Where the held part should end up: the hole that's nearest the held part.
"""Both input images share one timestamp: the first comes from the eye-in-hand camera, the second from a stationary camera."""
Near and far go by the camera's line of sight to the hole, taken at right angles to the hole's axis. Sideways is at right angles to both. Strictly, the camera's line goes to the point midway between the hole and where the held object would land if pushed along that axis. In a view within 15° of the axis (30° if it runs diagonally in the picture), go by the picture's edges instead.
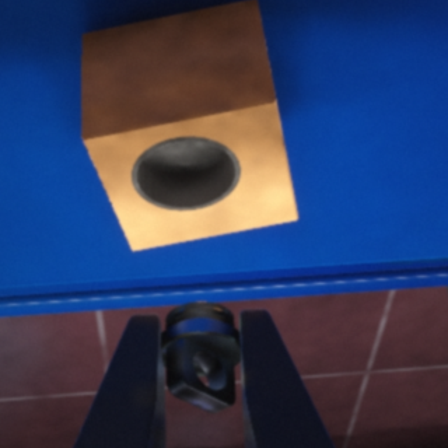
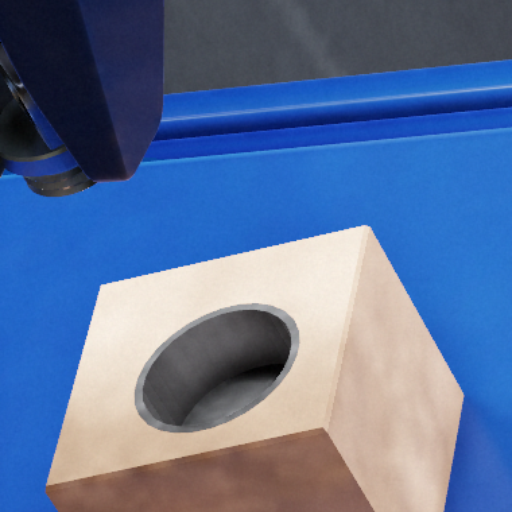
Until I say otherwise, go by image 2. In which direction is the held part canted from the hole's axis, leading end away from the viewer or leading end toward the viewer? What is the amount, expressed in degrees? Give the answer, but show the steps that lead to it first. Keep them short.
Leading end at (75, 164)
10 mm back along its center line: (33, 86)
If it were straight, that would be at (28, 87)
The difference has a component of 1.7 px toward the viewer
At about 5.45 px/mm, that's 1.7 / 5.45 = 0.3 mm
Its back end leans asin(0.3 / 10) = 2° that way, so its leading end points away from the viewer
=> 2° away
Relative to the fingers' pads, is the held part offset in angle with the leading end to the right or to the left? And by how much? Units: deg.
Unclear from this view: somewhere between 12° left and 20° right. I'd look again from closer, or from another side.
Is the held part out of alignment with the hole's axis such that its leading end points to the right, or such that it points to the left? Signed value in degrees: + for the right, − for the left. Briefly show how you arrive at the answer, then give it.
Leading end at (75, 164)
10 mm back along its center line: (33, 86)
If it were straight, that would be at (28, 87)
The difference has a component of 5.2 px to the right
At about 10.48 px/mm, that's 5.2 / 10.48 = 0.5 mm
Its back end leans asin(0.5 / 10) = 3° that way, so its leading end points to the left
=> -3
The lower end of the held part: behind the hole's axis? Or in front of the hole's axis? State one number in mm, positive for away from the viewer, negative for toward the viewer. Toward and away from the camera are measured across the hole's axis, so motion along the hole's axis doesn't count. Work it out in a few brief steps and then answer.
Image 2: leading end at (75, 164), hole at (216, 367)
Image 1: leading end at (200, 319), hole at (186, 175)
Let g be the gap along the axis, d the offset away from image 2's camera, and s the offset to the right in image 2
s ≈ -1.3 mm
In image 2 it looks 24.0 mm out along the axis: 0.81 g + 0.58 d = 24.0
In image 1 it looks 0.1 mm across the axis (right is positive): 0.63 d - 0.78 s = 0.1
Solving: g = 30.7 mm, d = -1.5 mm
=> -1.5
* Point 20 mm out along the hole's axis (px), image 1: (194, 269)
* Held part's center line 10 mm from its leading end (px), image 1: (201, 378)
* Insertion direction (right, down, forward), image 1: [-0.11, -0.78, 0.61]
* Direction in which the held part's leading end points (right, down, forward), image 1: [-0.05, -0.79, 0.61]
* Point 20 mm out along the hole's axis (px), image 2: (130, 228)
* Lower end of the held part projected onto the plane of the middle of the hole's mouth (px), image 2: (210, 380)
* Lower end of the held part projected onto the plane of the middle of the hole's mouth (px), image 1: (186, 167)
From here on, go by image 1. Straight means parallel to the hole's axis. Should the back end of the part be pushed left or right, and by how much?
Right, 3°
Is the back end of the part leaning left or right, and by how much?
Left, 3°
